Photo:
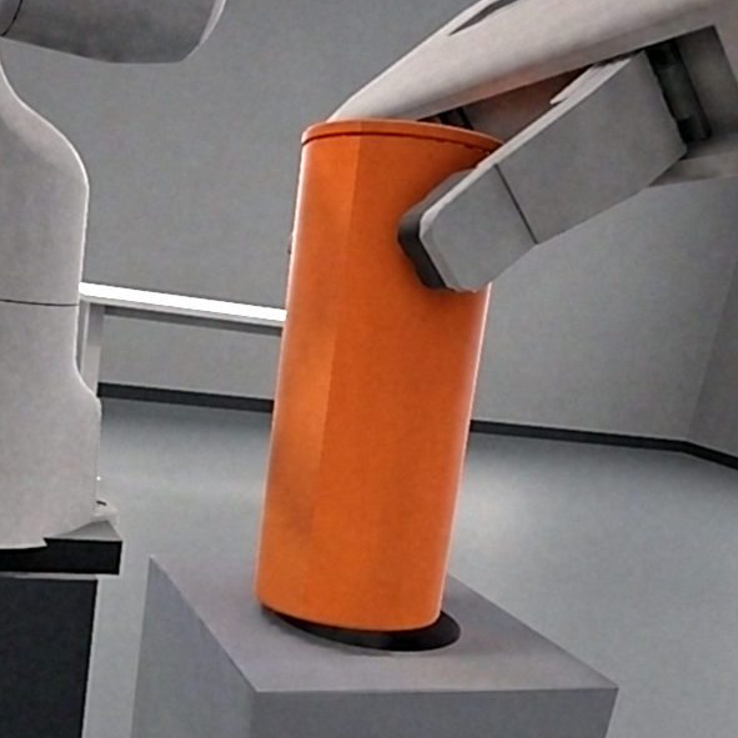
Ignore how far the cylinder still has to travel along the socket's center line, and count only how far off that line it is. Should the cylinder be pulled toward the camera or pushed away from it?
pushed
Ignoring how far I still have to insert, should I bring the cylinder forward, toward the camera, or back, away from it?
I should bring it back.
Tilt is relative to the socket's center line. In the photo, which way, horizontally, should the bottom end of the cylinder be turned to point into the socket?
Left
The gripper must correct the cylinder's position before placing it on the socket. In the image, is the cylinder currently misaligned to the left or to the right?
To the left
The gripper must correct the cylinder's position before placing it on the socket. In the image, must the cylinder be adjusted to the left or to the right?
To the right
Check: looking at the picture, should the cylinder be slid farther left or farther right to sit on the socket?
Farther right
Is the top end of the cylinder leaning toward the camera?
No
